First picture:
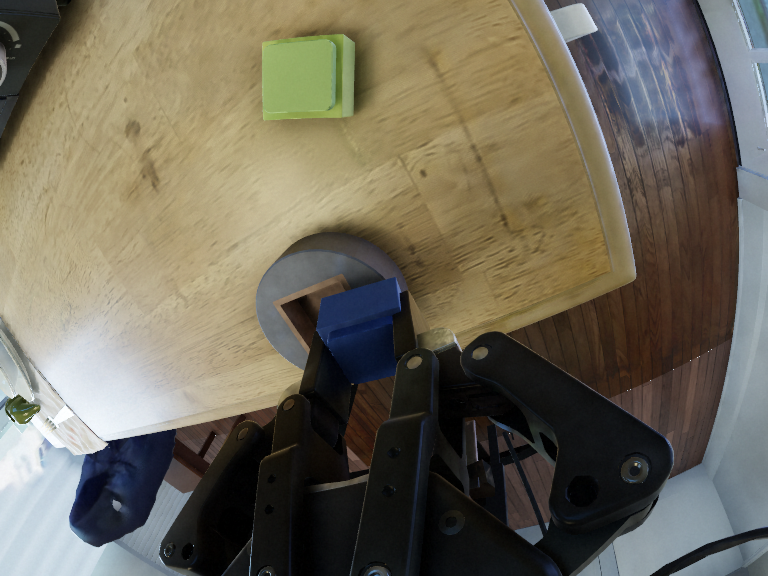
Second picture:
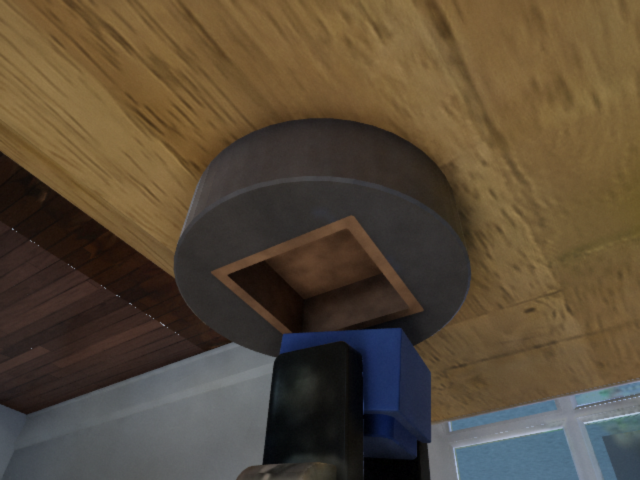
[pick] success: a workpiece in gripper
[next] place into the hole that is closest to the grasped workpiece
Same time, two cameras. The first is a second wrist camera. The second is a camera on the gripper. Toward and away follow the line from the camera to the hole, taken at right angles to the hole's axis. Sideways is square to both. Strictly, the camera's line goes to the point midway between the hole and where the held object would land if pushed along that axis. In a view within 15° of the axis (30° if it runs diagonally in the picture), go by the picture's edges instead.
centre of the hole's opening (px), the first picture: (326, 323)
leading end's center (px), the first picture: (370, 316)
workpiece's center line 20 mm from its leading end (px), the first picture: (371, 350)
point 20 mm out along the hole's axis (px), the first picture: (314, 350)
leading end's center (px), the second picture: (359, 353)
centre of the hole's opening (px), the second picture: (320, 291)
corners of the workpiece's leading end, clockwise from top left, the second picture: (282, 333), (401, 327), (431, 371), (328, 373)
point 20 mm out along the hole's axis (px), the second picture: (317, 364)
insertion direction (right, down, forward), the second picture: [0.04, -0.73, 0.69]
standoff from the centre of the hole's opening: 5.0 mm
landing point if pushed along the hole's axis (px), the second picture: (359, 337)
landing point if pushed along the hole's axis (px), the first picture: (372, 310)
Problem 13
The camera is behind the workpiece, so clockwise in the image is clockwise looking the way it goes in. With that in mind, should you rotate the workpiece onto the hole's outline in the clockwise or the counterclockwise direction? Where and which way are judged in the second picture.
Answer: Rotate it in the counterclockwise direction.
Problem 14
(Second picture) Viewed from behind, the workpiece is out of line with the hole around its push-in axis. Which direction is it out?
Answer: Clockwise
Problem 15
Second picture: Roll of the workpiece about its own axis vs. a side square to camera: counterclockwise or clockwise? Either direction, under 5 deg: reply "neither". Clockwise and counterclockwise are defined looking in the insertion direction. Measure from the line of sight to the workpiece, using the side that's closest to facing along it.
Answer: counterclockwise
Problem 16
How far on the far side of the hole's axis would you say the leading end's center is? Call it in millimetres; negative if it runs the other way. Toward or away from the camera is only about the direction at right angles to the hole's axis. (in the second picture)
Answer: 20.7
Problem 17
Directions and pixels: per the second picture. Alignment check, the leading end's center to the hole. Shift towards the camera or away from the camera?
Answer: towards
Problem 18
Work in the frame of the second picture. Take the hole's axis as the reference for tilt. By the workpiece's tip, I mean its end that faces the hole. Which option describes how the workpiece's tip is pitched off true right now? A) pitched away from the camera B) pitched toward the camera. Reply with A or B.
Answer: B
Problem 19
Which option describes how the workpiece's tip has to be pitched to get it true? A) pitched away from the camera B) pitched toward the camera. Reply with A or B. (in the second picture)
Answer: A
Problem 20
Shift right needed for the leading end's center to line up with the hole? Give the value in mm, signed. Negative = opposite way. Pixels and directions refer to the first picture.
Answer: -16.7
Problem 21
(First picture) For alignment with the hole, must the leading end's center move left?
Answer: yes
